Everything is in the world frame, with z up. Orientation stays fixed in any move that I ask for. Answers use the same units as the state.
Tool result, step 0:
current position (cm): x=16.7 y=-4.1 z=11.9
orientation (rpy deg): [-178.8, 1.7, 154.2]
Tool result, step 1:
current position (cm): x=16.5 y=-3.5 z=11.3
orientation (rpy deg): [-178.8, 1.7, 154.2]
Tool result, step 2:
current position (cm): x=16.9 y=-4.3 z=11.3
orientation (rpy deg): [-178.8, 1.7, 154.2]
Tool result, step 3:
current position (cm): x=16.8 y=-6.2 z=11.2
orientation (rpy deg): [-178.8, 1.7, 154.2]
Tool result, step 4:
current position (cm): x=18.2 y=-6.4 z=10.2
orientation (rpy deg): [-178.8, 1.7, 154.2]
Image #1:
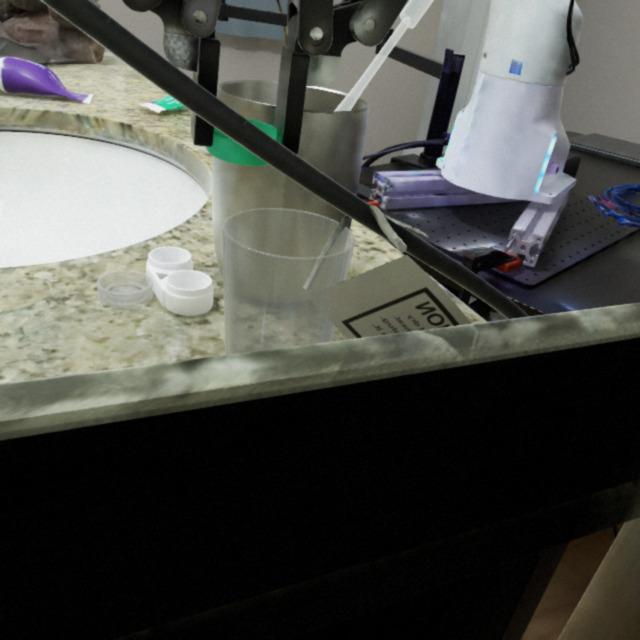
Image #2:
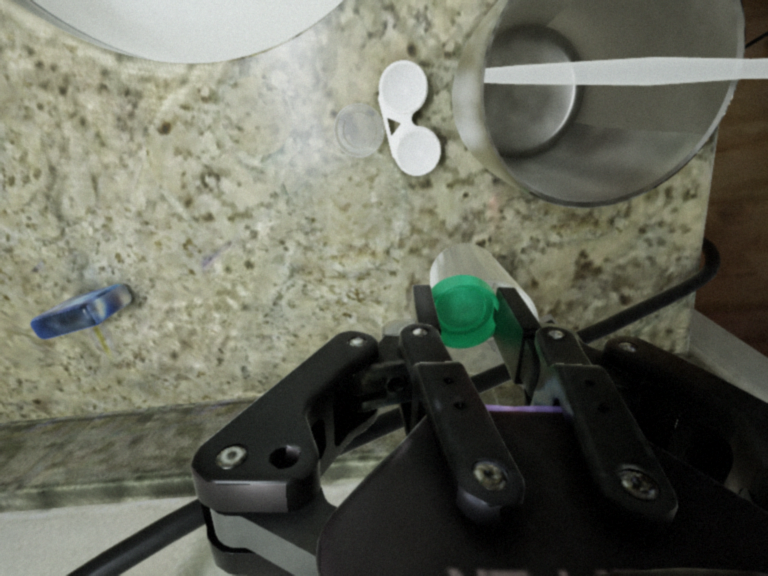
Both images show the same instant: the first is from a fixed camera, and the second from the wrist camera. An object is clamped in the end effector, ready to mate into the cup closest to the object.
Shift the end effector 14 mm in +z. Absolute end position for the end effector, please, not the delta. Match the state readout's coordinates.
x=18.2 y=-6.4 z=11.6
